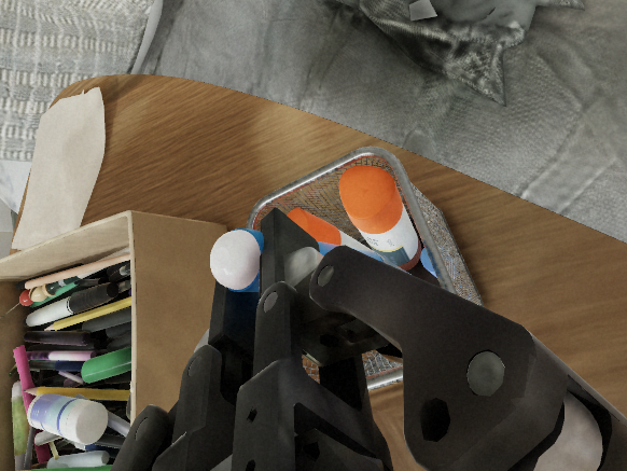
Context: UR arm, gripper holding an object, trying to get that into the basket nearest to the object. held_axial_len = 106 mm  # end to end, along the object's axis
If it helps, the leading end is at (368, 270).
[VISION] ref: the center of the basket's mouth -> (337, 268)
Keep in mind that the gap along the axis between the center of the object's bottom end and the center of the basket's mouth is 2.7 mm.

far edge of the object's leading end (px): (351, 269)
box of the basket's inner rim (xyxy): [246, 144, 468, 403]
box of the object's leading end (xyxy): [351, 250, 386, 291]
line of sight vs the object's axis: 24°
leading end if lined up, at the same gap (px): (335, 268)
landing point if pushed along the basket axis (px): (371, 270)

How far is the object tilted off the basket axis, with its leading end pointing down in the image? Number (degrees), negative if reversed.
+1

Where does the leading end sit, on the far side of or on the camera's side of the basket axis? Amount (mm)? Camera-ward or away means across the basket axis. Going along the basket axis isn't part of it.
camera's side, 17.1 mm

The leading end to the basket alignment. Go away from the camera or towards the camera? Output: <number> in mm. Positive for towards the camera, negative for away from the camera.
-17.1
